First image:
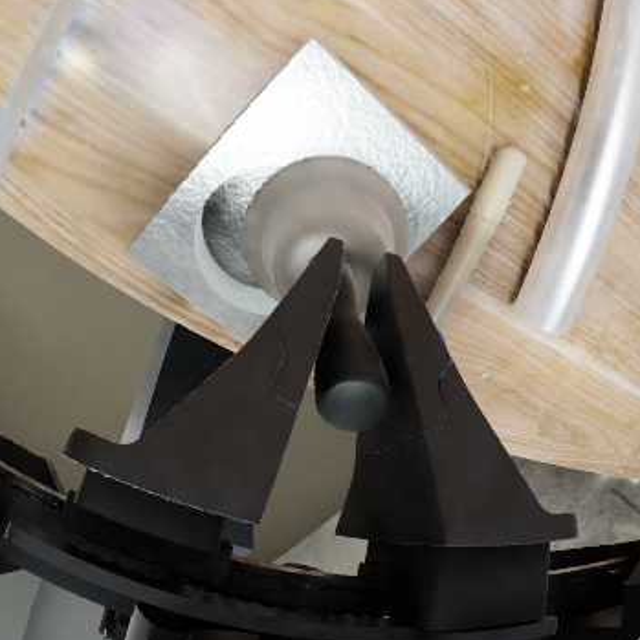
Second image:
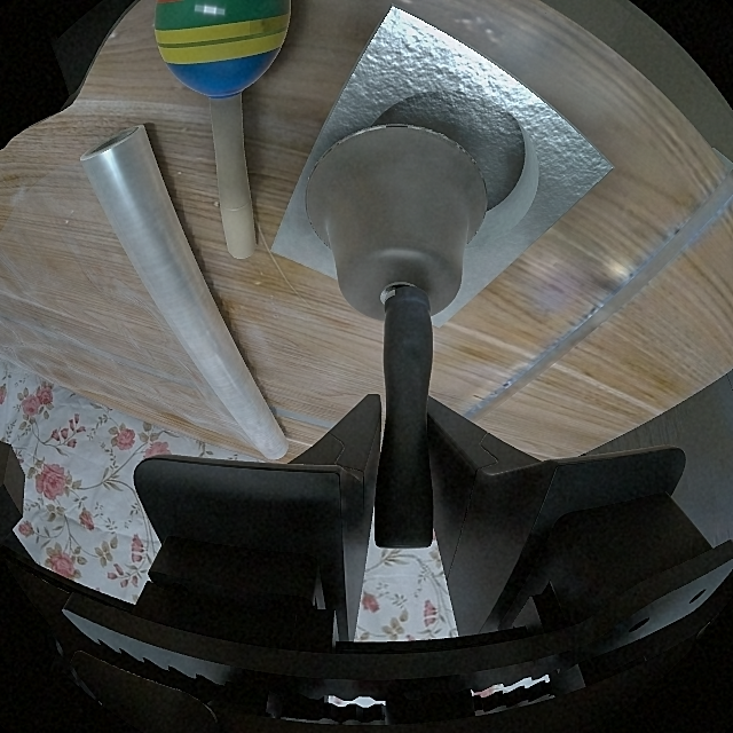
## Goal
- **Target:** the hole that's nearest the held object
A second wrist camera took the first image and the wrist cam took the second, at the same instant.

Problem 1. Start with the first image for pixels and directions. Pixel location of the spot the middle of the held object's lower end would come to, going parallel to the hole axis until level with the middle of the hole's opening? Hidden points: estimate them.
(324, 232)

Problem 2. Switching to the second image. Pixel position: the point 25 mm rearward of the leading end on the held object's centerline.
(398, 243)

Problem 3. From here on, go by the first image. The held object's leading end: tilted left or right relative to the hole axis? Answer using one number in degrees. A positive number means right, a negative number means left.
+3.7

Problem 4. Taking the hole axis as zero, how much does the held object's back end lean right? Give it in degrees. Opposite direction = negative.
-3.7

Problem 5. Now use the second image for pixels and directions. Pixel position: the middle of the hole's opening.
(448, 177)

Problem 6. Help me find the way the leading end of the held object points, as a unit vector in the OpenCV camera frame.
[0.03, -0.88, 0.48]

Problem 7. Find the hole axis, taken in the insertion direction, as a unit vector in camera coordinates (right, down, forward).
[0.15, -0.82, 0.55]

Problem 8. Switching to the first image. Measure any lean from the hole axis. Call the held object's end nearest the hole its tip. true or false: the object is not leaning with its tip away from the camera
false

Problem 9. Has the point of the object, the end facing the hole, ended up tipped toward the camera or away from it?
Away from it

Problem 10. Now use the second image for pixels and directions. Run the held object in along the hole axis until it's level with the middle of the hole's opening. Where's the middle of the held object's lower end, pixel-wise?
(398, 196)

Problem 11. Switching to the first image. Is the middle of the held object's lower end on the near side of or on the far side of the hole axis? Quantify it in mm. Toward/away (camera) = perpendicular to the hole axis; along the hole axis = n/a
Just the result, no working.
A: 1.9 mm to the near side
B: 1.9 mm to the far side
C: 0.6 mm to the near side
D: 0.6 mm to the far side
A

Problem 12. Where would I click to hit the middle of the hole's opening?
(275, 245)

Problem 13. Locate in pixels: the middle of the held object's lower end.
(326, 238)

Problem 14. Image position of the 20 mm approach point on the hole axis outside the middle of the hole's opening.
(275, 262)

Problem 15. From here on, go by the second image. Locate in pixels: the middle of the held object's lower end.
(396, 205)
